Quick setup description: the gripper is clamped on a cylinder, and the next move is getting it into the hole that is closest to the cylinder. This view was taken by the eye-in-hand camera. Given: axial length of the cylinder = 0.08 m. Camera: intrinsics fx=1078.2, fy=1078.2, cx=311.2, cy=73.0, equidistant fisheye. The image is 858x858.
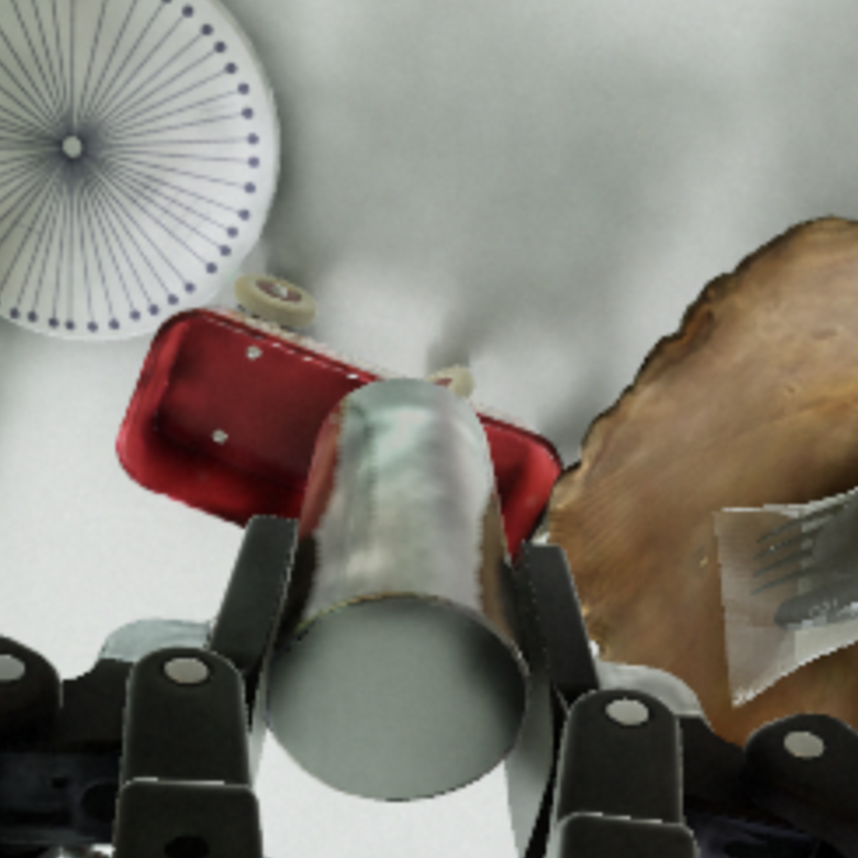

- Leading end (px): [401, 457]
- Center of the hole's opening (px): [337, 468]
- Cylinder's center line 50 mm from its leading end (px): [399, 586]
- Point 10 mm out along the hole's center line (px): [334, 488]
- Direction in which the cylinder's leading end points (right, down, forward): [0.08, -0.04, 1.00]
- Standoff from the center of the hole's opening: 38 mm
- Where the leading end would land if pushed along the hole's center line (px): [403, 384]
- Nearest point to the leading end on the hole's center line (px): [324, 551]
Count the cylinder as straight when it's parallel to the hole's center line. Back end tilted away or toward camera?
toward
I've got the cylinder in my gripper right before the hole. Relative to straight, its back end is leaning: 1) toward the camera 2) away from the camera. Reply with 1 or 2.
1
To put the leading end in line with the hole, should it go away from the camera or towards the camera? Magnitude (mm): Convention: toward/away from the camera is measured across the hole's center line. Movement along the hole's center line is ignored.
Away, 22 mm
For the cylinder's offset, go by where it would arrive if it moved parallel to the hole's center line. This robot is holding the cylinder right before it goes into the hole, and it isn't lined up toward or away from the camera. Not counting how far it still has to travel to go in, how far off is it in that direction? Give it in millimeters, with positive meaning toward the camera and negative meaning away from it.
+22 mm
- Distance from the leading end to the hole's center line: 26 mm
